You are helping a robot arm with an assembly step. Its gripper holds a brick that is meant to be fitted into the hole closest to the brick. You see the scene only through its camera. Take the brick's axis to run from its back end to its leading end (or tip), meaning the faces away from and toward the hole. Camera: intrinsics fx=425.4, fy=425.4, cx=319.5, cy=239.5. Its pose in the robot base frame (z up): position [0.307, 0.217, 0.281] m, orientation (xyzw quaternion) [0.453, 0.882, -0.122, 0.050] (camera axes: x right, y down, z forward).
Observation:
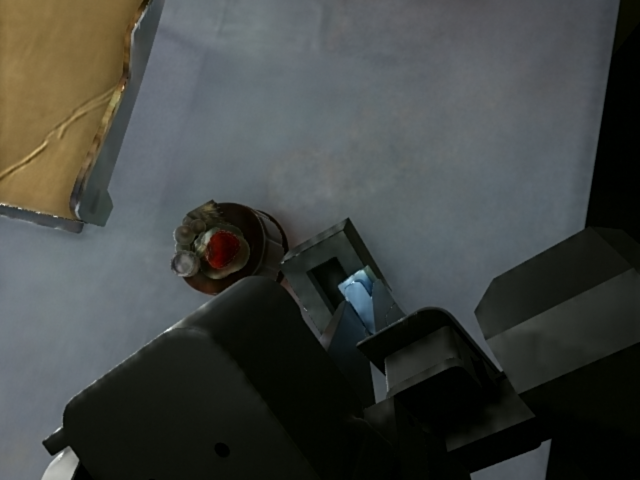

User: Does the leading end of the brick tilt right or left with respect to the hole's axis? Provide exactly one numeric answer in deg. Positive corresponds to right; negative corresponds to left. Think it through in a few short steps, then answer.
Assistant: Leading end at (373,299)
10 mm back along its center line: (368,305)
If it were straight, that would be at (372,307)
The difference has a component of 4.4 px left
At about 2.11 px/mm, that's 4.4 / 2.11 = 2.1 mm
Its back end leans asin(2.1 / 10) = 12° that way, so its leading end points right
Answer: 12
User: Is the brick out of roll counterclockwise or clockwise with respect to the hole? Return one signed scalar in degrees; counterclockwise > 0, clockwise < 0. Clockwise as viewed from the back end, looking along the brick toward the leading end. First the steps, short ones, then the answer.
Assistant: Across its leading end, its midline runs from (355,273) to (390,326)
Matched to the hole, that would run from (358,271) to (387,327)
So it's rolled about 6° counterclockwise
Answer: 6
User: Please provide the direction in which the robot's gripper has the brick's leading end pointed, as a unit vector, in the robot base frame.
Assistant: [-0.35, -0.05, -0.94]
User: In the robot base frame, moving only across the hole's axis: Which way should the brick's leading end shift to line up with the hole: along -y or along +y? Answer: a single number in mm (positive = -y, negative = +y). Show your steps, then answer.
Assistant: Move right ≈ -18.5 mm, along [-0.39, 0.91, -0.13]
Move to the far side ≈ 2.3 mm, along [0.86, 0.31, -0.41]
y: -18.5 × 0.91 + 2.3 × 0.31 = -16.1 mm
Answer: 16.1
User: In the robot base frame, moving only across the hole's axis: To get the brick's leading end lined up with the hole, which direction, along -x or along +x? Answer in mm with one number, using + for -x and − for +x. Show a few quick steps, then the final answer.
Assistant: Move right ≈ -18.5 mm, along [-0.39, 0.91, -0.13]
Move to the far side ≈ 2.3 mm, along [0.86, 0.31, -0.41]
x: -18.5 × -0.39 + 2.3 × 0.86 = 9.2 mm
Answer: -9.2
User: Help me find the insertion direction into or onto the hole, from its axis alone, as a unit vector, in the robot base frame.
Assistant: [-0.34, -0.27, -0.90]
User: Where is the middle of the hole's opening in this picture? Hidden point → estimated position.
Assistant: (337,291)
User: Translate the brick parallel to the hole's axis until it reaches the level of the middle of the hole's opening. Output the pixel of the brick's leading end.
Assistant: (373,296)
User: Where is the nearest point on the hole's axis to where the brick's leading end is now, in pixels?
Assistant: (336,294)
